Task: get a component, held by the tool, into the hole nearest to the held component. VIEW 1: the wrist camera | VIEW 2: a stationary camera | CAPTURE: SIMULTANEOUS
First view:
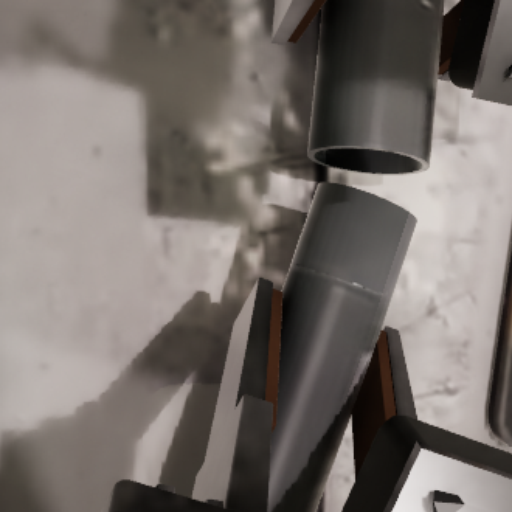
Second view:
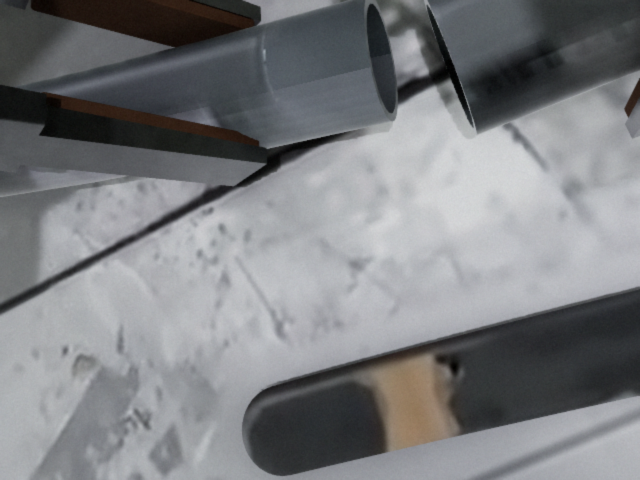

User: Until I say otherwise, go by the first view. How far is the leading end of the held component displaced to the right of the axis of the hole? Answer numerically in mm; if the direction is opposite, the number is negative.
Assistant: 1.0

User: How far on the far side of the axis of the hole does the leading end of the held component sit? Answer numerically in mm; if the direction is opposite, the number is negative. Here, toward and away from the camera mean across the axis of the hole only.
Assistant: -10.8

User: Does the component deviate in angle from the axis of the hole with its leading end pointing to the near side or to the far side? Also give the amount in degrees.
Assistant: far side, 2.6°

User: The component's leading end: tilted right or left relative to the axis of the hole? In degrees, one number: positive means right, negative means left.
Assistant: 14.3

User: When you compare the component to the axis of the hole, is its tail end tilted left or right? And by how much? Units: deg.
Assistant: left, 14.3°
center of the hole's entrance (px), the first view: [368, 159]
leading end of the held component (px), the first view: [367, 203]
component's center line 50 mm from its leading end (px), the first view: [298, 389]
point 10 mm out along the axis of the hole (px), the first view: [364, 196]
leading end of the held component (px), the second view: [382, 59]
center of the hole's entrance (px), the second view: [452, 66]
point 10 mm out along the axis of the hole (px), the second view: [410, 84]
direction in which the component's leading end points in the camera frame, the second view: [0.94, -0.13, -0.31]
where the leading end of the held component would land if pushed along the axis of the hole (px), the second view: [441, 32]
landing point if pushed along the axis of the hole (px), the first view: [372, 151]
